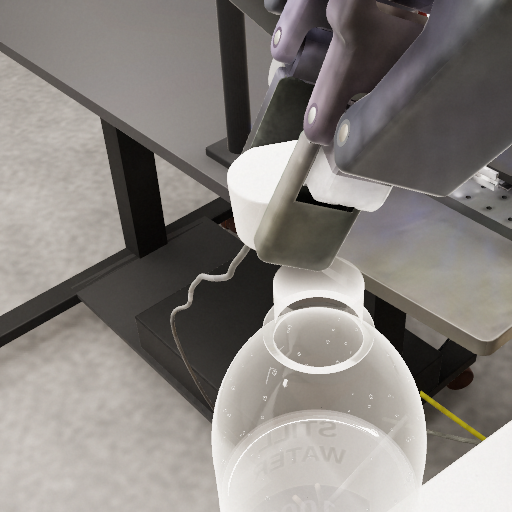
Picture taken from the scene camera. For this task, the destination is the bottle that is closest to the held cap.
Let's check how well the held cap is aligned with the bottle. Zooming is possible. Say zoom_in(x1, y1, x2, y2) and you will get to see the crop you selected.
zoom_in(160, 90, 450, 380)
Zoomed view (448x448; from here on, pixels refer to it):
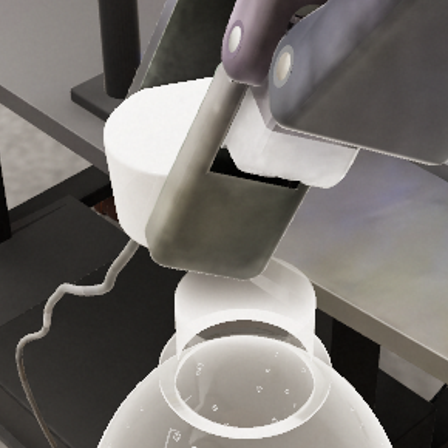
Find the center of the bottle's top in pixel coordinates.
(244, 365)
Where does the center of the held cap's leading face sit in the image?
(196, 201)
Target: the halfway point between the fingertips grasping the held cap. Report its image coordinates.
(182, 205)
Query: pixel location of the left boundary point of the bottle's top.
(157, 366)
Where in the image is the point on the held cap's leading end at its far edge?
(197, 152)
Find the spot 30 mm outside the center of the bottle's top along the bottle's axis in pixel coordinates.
(244, 246)
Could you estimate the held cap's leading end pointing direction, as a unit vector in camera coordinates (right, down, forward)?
[0.13, 0.75, 0.65]
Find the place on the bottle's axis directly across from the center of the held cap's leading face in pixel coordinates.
(244, 245)
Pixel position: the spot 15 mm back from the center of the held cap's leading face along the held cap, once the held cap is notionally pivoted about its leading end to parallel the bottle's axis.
(194, 134)
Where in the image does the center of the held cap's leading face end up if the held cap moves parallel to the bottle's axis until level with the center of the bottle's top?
(200, 319)
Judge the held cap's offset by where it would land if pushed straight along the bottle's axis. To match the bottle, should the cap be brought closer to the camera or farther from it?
Closer
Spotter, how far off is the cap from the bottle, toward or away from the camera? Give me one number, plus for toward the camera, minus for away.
-12.9 mm
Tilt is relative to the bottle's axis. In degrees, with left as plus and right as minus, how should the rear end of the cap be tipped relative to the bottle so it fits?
-4°
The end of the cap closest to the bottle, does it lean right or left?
It leans right.
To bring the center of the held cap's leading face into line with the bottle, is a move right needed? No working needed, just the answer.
Yes
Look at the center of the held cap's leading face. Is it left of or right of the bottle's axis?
Left
